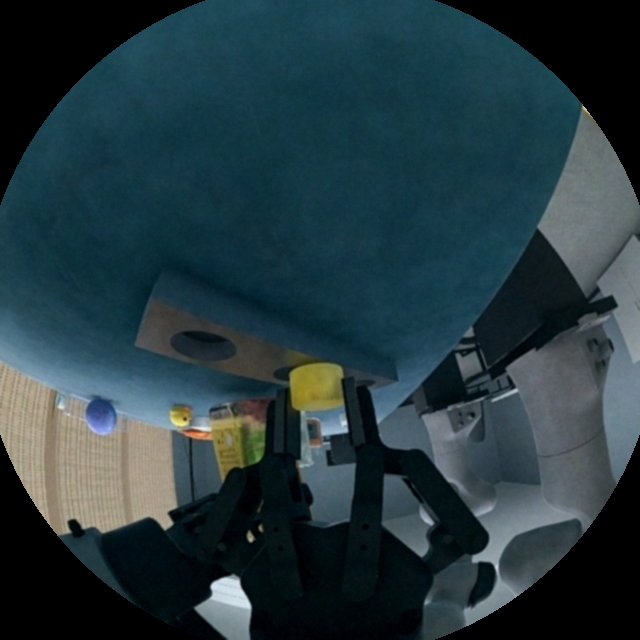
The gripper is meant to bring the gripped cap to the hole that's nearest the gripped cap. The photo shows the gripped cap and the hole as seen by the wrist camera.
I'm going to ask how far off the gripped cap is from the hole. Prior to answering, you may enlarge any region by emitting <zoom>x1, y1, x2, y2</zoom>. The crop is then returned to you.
<zoom>210, 300, 370, 460</zoom>
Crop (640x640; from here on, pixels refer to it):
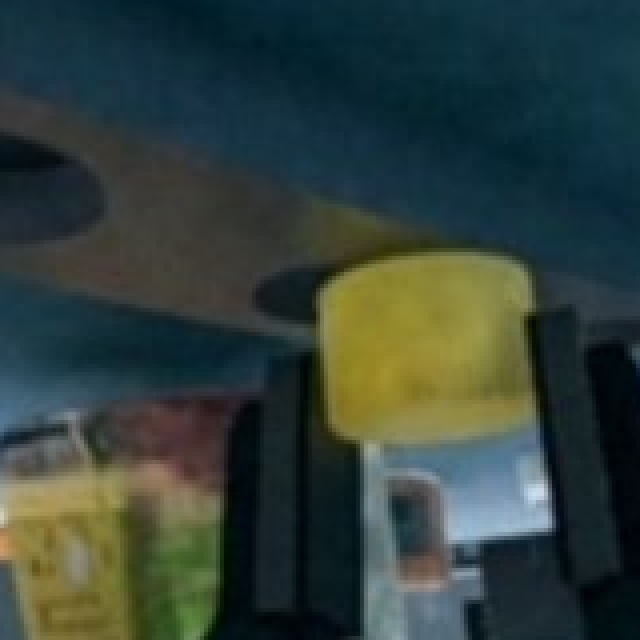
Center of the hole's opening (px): [357, 296]
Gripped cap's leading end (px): [424, 290]
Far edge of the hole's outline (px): [363, 325]
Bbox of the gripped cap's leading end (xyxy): [319, 251, 528, 322]
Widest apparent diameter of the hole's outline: 213 px
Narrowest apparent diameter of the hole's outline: 67 px
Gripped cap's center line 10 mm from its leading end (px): [431, 357]
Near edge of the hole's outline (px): [350, 258]
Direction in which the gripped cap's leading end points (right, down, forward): [-0.11, -0.85, 0.52]
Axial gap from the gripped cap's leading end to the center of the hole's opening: 1.4 mm
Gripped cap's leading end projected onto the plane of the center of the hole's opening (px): [423, 281]
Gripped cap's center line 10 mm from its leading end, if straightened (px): [431, 357]
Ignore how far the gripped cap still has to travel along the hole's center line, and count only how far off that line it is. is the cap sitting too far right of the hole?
yes
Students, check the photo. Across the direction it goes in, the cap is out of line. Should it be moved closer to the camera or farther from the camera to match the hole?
Farther
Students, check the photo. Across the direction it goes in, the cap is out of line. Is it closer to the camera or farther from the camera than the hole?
Closer
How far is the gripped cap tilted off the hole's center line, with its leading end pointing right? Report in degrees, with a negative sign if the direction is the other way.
0
